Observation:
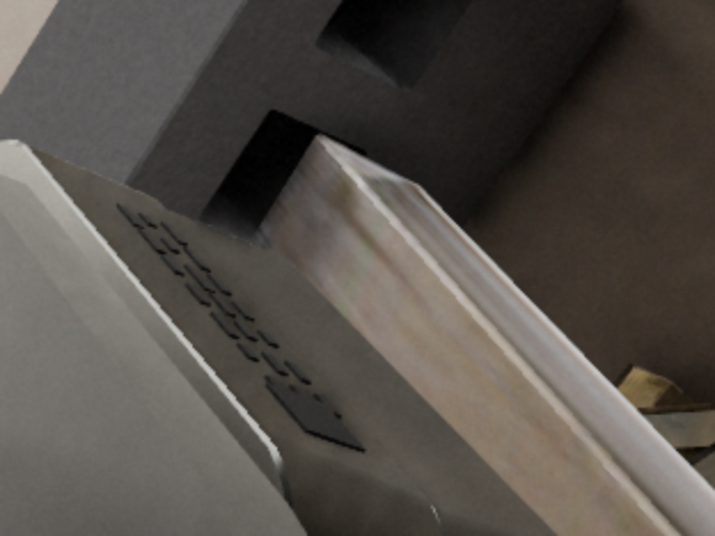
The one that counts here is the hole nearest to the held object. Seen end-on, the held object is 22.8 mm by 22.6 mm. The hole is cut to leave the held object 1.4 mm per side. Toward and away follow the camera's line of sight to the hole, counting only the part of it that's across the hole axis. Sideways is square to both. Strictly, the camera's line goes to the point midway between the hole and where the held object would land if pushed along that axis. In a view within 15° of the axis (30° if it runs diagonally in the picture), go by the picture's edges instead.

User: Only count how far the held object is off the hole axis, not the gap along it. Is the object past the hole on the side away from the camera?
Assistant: Yes
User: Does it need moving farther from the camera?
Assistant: No.
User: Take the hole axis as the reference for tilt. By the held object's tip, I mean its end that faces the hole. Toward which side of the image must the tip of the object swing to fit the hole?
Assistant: Left
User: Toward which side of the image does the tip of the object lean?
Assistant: Right
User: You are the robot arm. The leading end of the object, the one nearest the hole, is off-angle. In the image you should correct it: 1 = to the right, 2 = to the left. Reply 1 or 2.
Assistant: 2
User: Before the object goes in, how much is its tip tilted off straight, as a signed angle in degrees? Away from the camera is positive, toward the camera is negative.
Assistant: +19°
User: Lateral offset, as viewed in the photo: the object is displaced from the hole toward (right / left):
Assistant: Right
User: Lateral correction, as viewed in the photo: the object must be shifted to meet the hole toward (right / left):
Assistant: Left
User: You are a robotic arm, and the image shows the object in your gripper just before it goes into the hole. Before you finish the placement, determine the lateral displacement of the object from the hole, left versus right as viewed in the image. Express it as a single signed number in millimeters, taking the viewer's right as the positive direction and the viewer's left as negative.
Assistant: +3.8 mm
